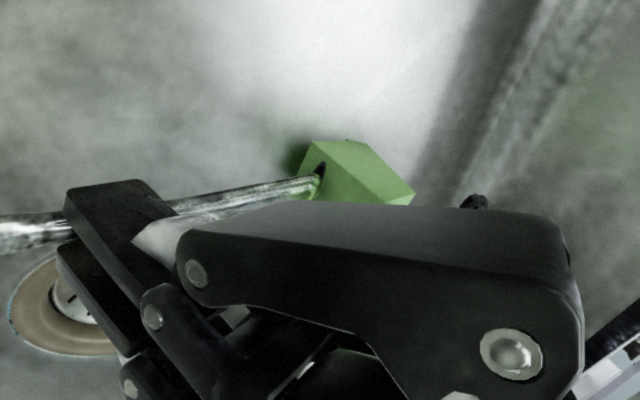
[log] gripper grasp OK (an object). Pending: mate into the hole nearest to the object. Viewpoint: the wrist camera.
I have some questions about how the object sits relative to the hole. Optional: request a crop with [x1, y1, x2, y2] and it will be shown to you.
[180, 80, 380, 280]
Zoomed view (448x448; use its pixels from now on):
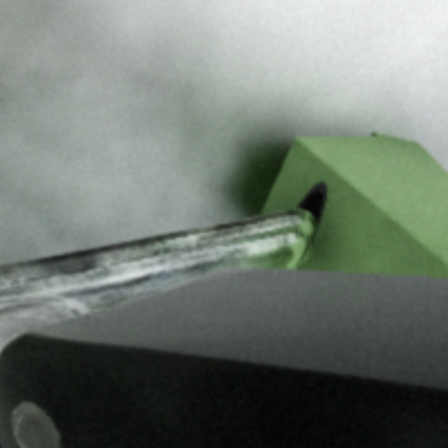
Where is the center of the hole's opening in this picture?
(299, 232)
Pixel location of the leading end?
(309, 247)
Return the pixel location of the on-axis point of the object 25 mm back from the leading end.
(231, 259)
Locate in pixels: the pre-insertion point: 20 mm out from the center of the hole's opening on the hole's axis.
(239, 241)
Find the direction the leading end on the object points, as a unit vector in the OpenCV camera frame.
[0.63, -0.12, 0.77]
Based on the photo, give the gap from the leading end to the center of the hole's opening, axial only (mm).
2.3
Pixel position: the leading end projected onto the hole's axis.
(293, 233)
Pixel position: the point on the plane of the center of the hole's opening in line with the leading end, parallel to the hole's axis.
(315, 246)
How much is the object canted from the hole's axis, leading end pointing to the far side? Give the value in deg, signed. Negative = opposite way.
1
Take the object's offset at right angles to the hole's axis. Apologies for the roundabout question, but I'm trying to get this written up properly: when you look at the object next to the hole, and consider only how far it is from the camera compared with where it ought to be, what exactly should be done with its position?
Move it farther from the camera
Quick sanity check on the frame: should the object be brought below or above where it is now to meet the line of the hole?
Above
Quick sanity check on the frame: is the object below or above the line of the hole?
Below
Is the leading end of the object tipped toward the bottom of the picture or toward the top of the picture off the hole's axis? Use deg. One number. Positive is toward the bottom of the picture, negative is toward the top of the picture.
1
